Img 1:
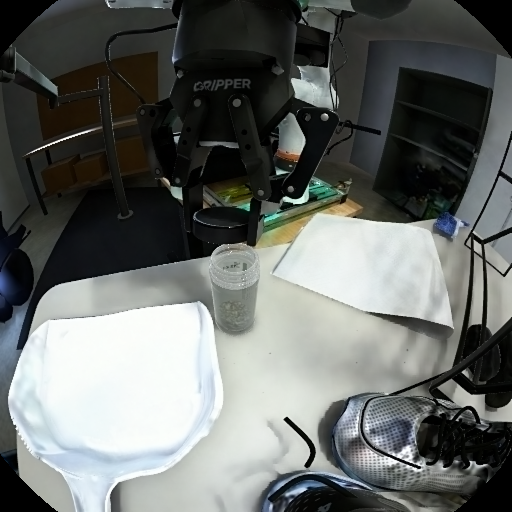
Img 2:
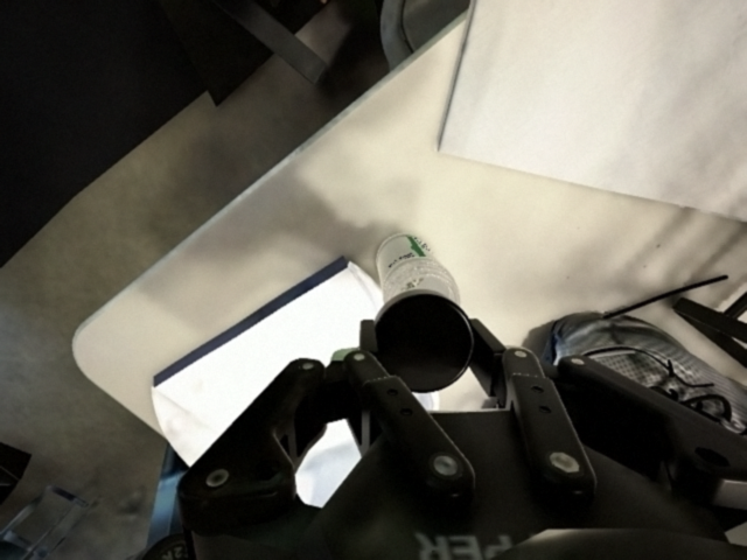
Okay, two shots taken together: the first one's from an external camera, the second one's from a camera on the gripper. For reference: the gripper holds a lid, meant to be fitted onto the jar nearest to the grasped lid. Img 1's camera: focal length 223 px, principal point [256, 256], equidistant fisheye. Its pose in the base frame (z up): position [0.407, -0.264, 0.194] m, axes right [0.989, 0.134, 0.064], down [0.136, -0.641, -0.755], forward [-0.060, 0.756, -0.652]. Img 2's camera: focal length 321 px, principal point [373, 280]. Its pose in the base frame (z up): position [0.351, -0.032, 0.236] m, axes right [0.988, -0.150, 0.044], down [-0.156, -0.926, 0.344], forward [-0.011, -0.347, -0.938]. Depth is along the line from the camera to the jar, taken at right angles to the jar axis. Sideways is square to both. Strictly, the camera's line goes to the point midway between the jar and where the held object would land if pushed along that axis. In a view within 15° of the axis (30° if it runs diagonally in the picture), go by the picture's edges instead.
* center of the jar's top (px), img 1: [234, 256]
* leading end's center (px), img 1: [223, 230]
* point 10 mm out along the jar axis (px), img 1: [234, 248]
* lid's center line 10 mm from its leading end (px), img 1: [224, 218]
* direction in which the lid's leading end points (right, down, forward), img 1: [-0.09, 0.87, 0.49]
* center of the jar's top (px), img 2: [425, 307]
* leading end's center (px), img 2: [419, 336]
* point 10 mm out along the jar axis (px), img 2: [428, 314]
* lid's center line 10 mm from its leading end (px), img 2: [422, 343]
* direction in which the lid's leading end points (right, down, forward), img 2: [-0.02, -0.16, 0.99]
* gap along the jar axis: 28.2 mm
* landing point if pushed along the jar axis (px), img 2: [411, 312]
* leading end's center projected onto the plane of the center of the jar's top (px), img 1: [224, 256]
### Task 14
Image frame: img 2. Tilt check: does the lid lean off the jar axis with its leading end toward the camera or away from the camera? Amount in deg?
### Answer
away, 11°
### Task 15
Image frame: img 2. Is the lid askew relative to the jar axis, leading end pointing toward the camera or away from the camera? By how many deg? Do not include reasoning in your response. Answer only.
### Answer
away, 11°
